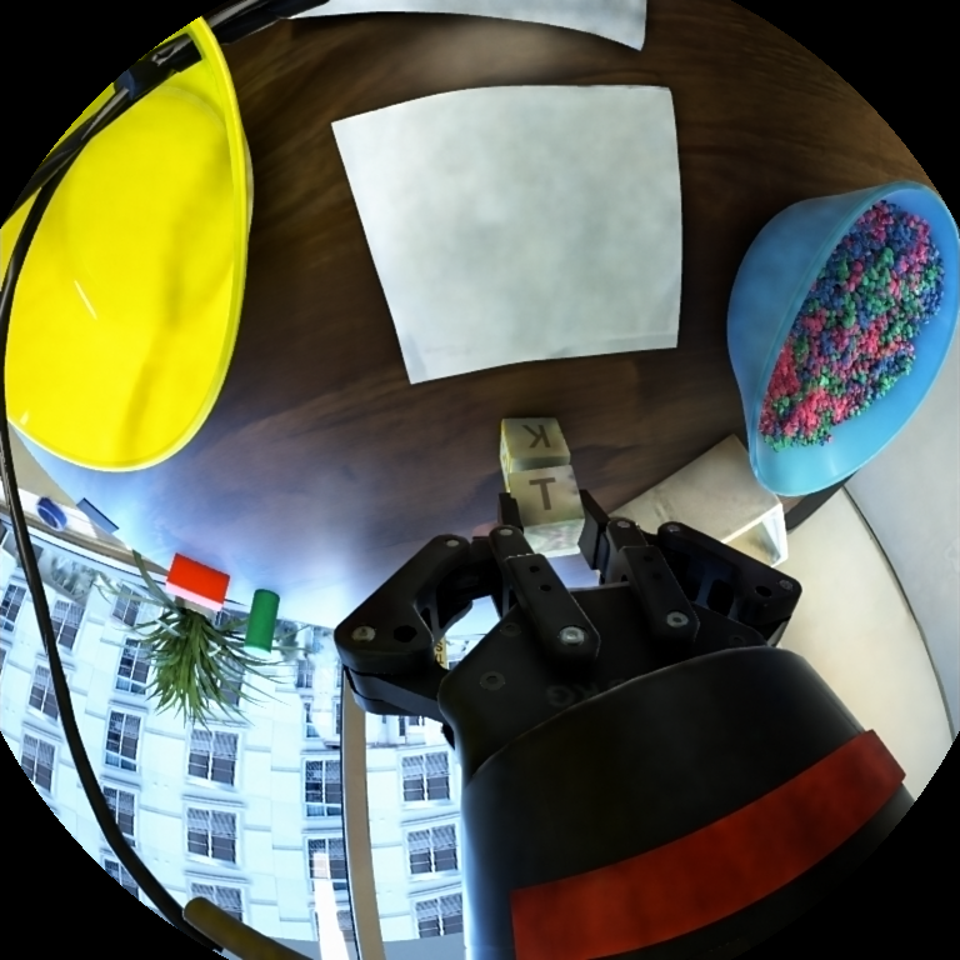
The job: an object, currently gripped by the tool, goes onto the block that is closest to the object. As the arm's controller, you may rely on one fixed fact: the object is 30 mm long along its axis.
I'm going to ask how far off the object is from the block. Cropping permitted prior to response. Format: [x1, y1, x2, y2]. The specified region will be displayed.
[450, 410, 600, 560]
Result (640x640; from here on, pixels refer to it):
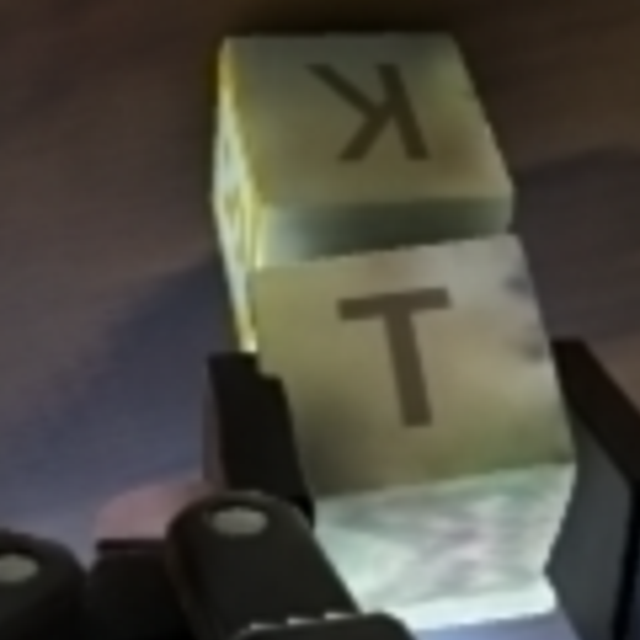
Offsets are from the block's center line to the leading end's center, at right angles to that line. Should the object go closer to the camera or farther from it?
Closer
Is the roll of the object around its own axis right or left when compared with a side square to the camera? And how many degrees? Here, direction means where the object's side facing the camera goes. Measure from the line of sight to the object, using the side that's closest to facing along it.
6° right
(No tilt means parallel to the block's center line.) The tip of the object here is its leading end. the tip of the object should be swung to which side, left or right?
left
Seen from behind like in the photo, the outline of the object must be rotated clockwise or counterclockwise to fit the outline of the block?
clockwise
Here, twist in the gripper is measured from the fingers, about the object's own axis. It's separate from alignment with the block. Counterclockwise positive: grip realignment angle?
-8°
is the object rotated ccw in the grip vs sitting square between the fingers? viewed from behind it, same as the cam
yes
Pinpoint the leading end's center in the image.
x=385, y=335
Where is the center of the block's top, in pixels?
x=377, y=288
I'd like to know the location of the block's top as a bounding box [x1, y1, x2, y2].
[244, 192, 521, 377]
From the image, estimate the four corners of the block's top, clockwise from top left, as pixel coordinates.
x=261, y=205, x=521, y=192, x=476, y=361, x=244, y=377
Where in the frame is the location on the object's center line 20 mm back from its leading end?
x=412, y=479
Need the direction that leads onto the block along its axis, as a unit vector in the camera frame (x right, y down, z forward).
[-0.09, -0.74, 0.66]
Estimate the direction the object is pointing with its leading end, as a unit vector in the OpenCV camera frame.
[-0.04, -0.75, 0.66]
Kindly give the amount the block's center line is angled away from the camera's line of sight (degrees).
50
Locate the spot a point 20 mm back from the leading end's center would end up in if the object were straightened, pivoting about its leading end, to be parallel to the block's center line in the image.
x=420, y=478
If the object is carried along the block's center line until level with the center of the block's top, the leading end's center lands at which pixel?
x=376, y=298
